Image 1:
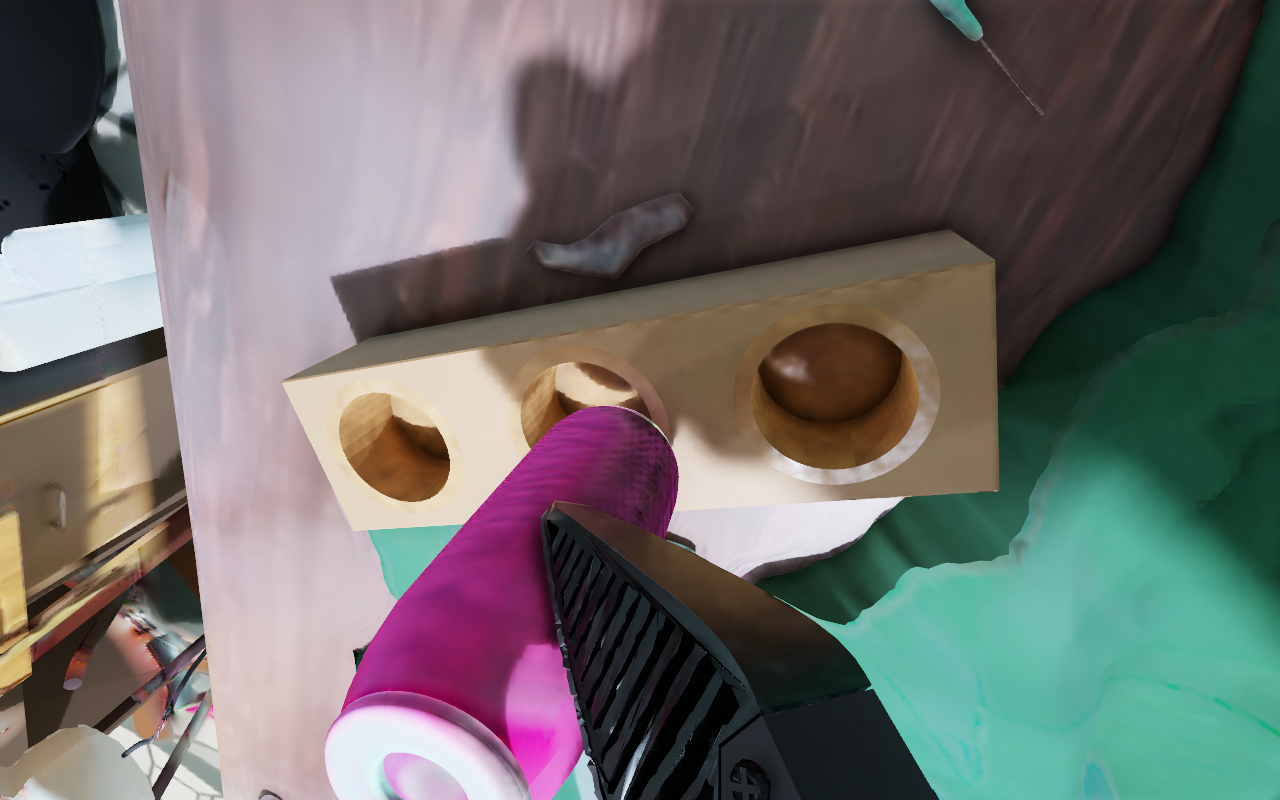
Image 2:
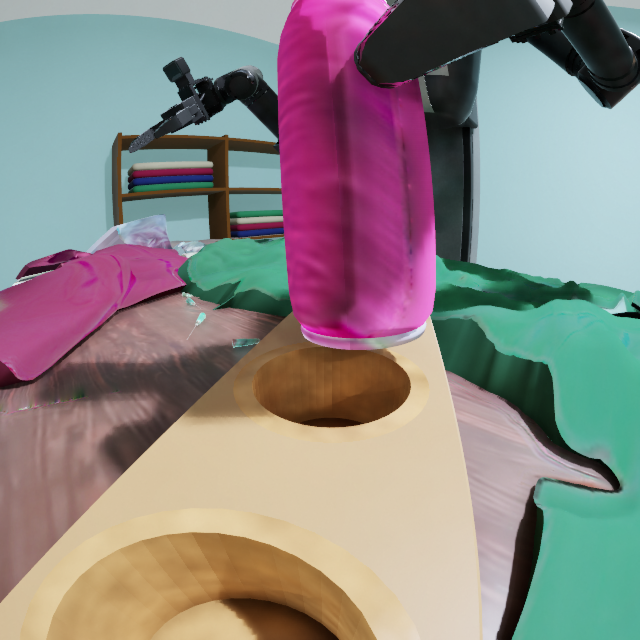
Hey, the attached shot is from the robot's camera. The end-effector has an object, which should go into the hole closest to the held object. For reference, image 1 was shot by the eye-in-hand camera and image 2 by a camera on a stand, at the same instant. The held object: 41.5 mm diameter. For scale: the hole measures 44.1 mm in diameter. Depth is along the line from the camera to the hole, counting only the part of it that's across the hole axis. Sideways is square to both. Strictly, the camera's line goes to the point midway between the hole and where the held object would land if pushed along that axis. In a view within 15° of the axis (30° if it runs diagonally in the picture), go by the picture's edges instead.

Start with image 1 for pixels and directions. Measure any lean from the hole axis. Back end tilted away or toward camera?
toward
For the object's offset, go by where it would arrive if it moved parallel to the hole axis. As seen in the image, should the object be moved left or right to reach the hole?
Left
